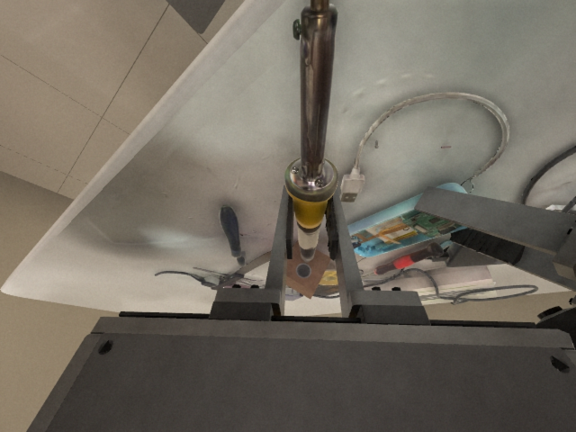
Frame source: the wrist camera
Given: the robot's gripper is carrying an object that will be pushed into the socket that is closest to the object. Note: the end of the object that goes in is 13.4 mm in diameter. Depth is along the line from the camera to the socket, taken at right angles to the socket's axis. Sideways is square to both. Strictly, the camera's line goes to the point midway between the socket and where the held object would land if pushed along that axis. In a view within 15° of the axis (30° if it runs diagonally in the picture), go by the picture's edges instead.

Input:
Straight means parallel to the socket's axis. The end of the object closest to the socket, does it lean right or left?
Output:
It leans right.
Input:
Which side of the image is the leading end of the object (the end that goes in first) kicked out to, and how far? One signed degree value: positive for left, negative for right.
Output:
-6°
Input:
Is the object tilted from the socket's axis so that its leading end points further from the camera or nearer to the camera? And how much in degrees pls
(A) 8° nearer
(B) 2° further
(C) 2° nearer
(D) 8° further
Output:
B
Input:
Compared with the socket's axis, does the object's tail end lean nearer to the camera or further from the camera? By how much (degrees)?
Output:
nearer, 2°
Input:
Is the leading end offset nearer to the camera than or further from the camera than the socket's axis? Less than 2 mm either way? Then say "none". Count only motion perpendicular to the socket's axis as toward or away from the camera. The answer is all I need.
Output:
further
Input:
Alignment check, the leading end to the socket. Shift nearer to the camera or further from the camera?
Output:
nearer
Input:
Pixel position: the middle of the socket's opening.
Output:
(303, 270)
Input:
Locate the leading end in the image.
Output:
(307, 259)
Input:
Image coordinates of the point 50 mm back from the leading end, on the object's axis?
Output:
(308, 238)
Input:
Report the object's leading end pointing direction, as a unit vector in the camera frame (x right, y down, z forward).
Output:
[0.05, 0.54, 0.84]
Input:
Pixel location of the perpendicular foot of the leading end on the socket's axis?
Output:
(304, 267)
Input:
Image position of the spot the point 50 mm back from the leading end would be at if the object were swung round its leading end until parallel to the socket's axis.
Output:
(314, 238)
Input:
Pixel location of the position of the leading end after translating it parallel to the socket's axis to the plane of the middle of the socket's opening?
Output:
(305, 263)
